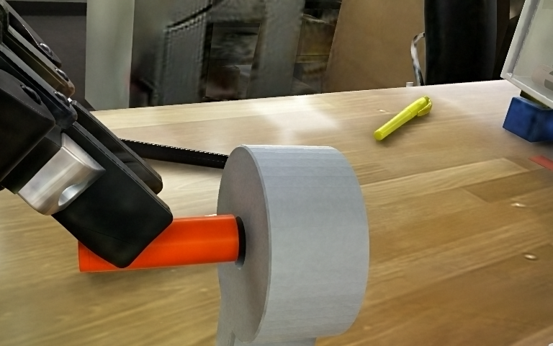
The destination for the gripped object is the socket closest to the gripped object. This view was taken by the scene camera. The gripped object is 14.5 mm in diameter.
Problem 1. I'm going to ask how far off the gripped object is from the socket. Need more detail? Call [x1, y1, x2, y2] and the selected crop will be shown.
[110, 140, 300, 330]
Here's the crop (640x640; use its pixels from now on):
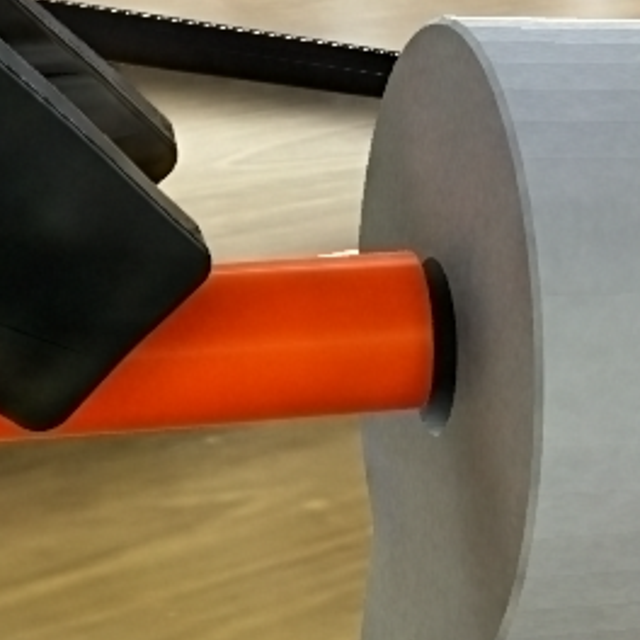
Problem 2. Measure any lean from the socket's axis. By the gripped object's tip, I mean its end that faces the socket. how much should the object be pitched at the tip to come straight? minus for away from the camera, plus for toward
-3°
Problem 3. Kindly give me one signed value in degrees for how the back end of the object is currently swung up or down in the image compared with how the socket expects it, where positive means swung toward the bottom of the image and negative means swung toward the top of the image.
+2°
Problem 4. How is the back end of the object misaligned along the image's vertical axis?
Tilted down
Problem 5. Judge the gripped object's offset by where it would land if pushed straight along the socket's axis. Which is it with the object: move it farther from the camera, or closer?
Move it farther from the camera, 7.8 mm.
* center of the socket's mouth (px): (432, 345)
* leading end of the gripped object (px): (416, 329)
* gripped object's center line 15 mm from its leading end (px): (254, 341)
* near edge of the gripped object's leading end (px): (434, 328)
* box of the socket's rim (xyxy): [409, 257, 457, 434]
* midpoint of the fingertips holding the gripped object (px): (101, 279)
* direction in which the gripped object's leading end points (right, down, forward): [0.96, -0.04, 0.28]
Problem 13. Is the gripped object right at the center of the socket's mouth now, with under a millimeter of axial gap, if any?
no
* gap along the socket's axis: 3.6 mm
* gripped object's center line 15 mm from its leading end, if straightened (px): (256, 334)
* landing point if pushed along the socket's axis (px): (454, 328)
